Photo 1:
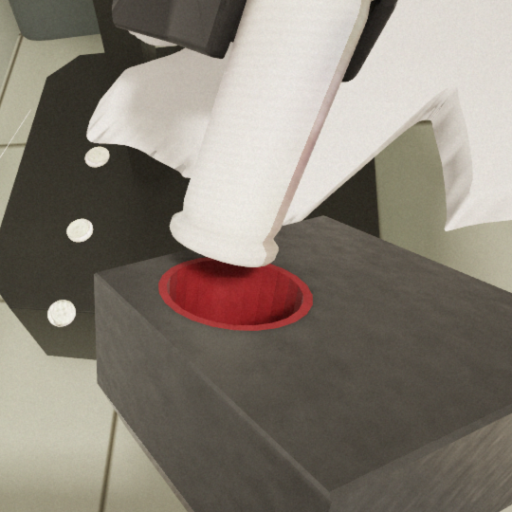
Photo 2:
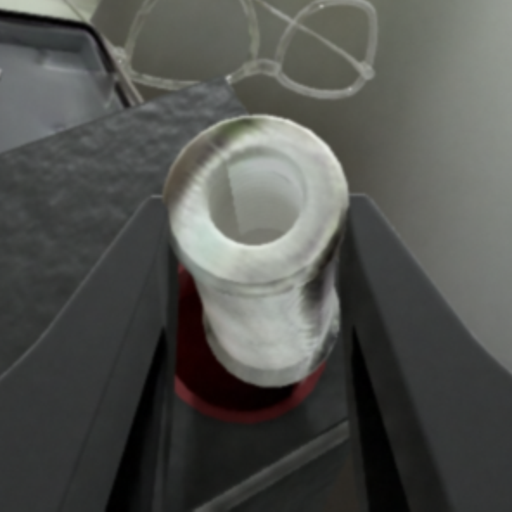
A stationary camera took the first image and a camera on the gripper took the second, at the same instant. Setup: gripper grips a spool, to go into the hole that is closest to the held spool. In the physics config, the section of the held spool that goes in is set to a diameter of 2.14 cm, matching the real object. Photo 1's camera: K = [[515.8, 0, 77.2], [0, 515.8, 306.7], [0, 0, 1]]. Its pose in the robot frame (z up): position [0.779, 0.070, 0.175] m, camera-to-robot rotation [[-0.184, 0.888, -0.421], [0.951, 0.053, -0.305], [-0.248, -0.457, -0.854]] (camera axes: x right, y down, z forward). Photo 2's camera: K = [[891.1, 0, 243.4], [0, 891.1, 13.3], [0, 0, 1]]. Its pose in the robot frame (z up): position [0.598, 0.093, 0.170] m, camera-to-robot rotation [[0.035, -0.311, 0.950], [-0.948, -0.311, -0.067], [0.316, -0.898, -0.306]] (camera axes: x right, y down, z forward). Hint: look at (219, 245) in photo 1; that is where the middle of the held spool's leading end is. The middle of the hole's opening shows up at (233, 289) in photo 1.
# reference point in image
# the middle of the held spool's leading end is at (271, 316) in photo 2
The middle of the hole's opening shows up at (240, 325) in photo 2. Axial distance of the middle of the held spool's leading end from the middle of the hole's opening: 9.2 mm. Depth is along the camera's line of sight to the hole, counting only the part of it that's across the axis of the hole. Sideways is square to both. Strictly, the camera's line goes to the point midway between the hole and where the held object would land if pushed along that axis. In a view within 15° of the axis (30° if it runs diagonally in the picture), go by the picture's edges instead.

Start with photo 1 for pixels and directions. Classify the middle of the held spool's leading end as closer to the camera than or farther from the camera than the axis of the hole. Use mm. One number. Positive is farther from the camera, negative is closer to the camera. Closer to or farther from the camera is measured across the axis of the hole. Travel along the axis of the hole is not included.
1
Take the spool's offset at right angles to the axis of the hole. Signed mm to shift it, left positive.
-4 mm
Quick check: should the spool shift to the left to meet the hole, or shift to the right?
It should shift to the right.
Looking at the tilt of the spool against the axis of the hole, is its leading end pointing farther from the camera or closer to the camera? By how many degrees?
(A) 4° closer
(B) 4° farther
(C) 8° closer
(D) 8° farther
C
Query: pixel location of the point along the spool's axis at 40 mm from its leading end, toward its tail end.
(301, 25)
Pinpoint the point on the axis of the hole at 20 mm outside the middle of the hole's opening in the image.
(245, 196)
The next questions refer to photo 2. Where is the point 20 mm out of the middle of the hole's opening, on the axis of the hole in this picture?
(263, 279)
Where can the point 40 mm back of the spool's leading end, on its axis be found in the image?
(255, 228)
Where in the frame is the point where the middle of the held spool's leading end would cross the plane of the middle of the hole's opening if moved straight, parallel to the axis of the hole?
(260, 336)
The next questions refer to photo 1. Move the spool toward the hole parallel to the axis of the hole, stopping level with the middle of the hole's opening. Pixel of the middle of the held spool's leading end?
(215, 285)
